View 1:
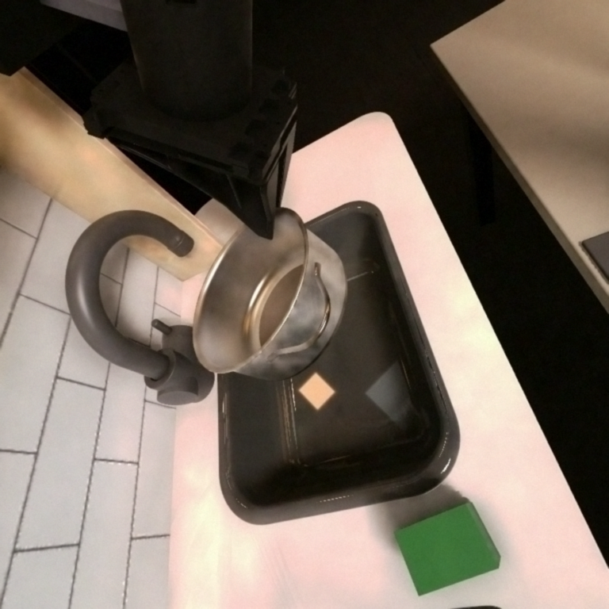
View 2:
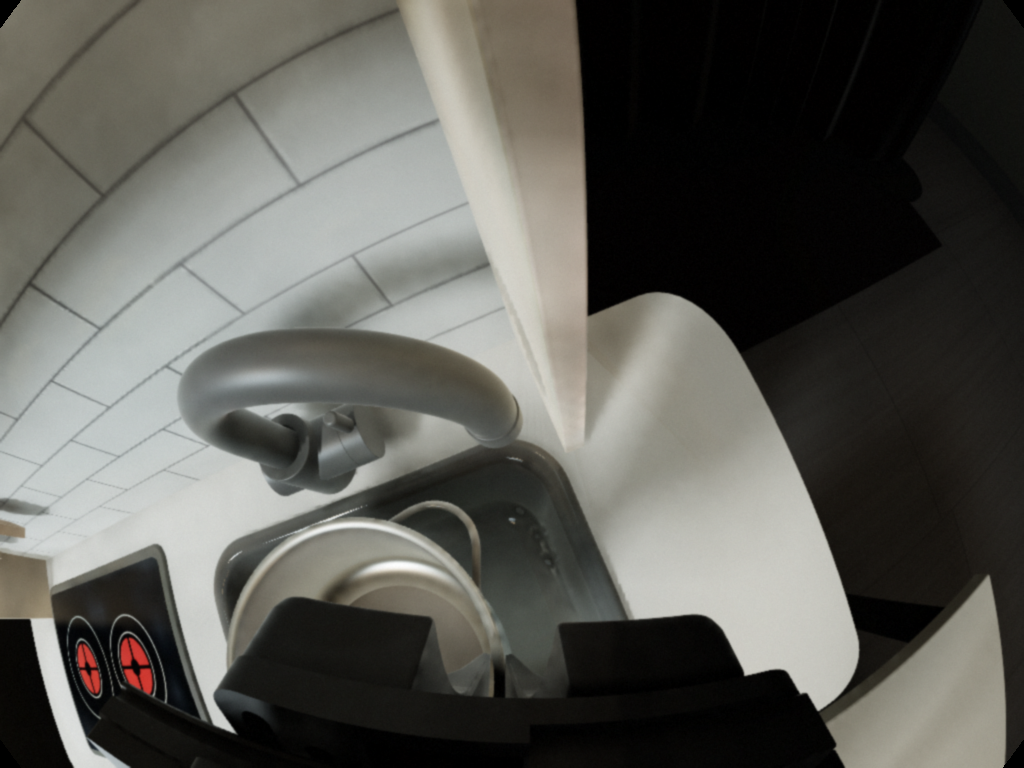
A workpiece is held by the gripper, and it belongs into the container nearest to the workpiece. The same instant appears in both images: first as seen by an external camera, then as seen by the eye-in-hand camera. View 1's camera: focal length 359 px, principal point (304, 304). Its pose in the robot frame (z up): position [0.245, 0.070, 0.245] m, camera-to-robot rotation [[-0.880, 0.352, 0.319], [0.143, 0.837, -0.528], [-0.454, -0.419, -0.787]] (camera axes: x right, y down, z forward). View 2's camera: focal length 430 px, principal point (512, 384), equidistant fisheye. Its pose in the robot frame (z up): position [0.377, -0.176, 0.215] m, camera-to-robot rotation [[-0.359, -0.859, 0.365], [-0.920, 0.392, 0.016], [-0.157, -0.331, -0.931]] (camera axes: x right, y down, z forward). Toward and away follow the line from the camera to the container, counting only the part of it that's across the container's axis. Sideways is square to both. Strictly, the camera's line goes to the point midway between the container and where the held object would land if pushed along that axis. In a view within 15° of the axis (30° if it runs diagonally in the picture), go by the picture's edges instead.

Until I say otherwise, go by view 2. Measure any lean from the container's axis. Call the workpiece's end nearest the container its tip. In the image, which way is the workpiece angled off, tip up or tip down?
Tip down

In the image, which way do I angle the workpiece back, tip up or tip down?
Tip up

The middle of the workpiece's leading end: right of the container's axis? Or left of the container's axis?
Right

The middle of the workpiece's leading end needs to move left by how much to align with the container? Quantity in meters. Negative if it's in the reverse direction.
0.015

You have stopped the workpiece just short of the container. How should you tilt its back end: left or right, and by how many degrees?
Right, 2°
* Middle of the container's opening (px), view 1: (306, 339)
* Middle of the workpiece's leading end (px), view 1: (295, 311)
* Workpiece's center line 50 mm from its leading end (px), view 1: (244, 286)
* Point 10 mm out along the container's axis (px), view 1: (300, 335)
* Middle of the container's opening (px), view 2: (388, 658)
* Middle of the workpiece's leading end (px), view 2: (398, 669)
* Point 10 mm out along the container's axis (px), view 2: (380, 663)
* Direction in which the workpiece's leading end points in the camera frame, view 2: [0.18, 0.58, 0.79]
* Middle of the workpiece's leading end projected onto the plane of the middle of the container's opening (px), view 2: (415, 658)
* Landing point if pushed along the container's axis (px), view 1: (307, 322)

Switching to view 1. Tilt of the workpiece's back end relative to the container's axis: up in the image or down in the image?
Down

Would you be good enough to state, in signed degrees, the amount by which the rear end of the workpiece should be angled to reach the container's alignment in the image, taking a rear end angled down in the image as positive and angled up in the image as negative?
-10°
